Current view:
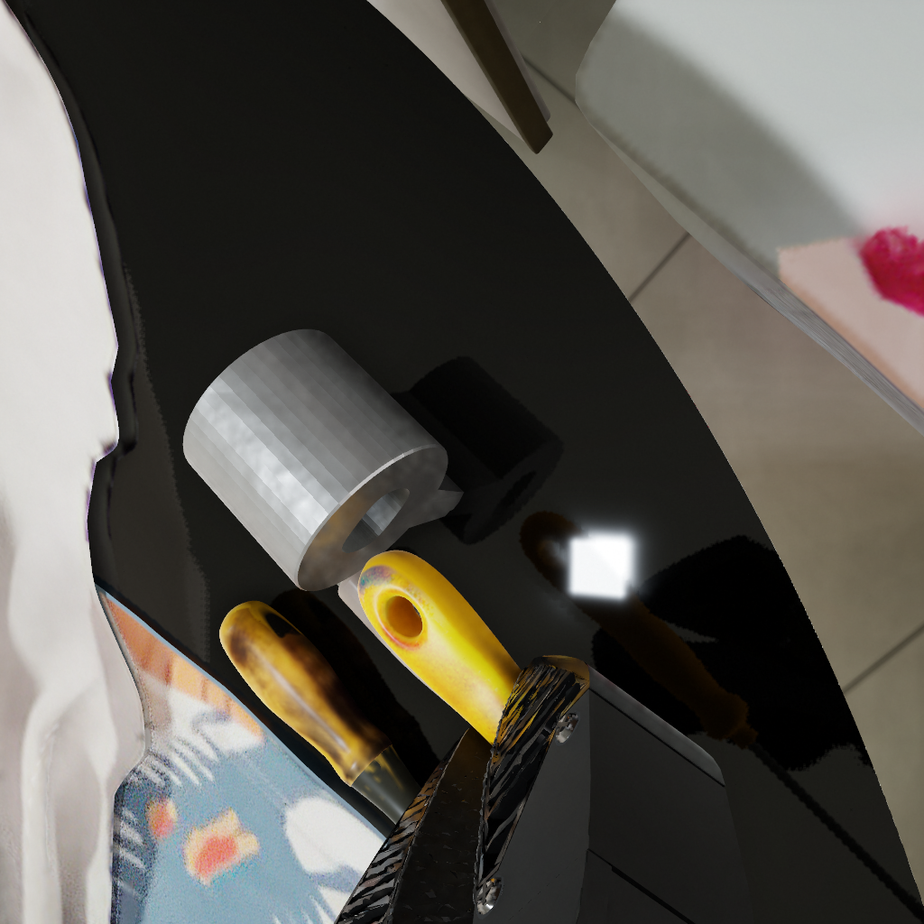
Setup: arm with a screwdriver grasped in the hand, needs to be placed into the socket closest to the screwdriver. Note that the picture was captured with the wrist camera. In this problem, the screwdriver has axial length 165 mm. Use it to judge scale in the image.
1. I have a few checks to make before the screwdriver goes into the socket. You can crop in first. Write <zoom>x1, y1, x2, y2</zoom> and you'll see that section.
<zoom>150, 390, 510, 750</zoom>
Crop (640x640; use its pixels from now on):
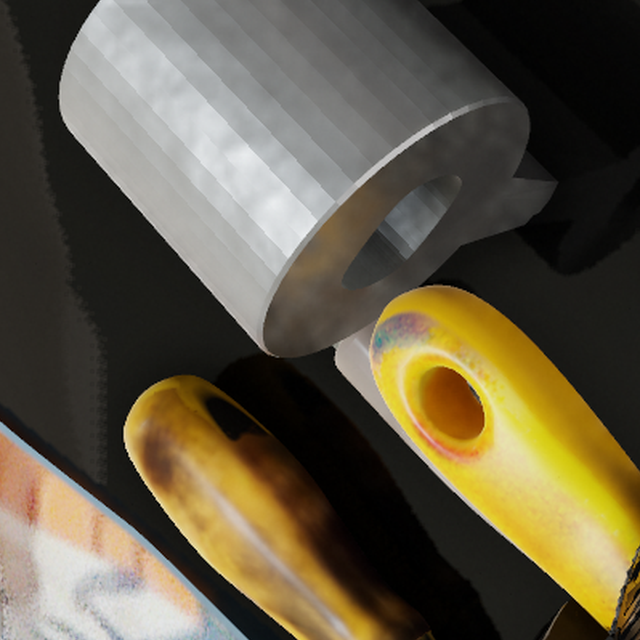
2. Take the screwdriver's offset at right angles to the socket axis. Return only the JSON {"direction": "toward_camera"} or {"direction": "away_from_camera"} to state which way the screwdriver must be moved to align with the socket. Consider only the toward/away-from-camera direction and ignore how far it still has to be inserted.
{"direction": "away_from_camera"}
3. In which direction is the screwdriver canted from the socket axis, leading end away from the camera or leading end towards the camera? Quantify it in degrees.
towards, 1°
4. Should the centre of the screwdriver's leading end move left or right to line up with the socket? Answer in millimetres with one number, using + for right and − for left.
7.2
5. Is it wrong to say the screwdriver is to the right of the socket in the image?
Yes
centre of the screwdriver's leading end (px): [391, 301]
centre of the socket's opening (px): [402, 233]
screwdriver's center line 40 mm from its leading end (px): [605, 536]
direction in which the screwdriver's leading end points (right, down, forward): [-0.68, -0.68, 0.29]
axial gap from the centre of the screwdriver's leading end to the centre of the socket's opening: 6.8 mm
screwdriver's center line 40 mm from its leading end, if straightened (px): [606, 534]
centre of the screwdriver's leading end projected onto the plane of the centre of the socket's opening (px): [357, 265]
